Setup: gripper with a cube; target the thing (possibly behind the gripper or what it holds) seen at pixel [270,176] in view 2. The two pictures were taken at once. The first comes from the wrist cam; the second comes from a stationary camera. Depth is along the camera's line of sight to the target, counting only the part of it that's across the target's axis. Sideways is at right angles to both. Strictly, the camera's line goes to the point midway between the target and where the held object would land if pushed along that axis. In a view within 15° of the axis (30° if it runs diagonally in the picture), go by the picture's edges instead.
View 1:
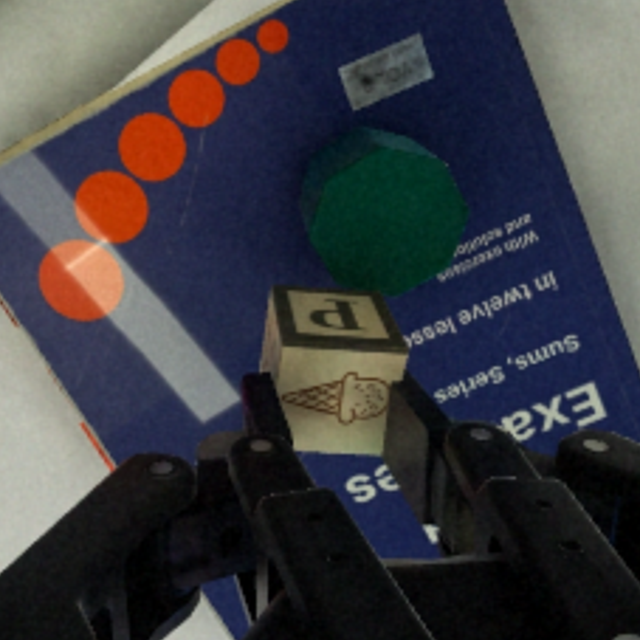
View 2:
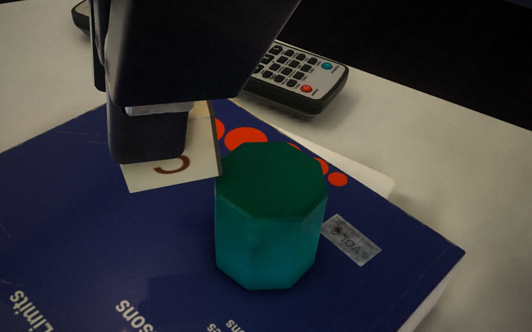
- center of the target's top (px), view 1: (388, 226)

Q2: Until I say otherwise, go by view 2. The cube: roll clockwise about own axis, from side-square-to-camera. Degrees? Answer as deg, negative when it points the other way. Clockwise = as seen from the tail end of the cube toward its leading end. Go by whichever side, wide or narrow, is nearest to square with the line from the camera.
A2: +3
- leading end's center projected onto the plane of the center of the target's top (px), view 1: (316, 333)

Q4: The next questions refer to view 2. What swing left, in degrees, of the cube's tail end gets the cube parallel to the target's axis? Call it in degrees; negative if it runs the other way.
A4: -5

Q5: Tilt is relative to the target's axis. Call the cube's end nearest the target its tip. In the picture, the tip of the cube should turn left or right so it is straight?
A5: left
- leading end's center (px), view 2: (171, 153)
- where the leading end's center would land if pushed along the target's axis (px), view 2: (172, 160)
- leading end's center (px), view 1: (317, 338)

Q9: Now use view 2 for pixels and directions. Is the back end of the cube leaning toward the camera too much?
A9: Yes
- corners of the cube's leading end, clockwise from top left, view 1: (270, 283), (381, 290), (359, 388), (257, 382)
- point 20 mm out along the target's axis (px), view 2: (274, 132)
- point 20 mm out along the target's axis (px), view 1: (404, 249)

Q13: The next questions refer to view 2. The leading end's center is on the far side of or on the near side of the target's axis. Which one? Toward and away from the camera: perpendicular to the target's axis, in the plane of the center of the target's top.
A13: far side
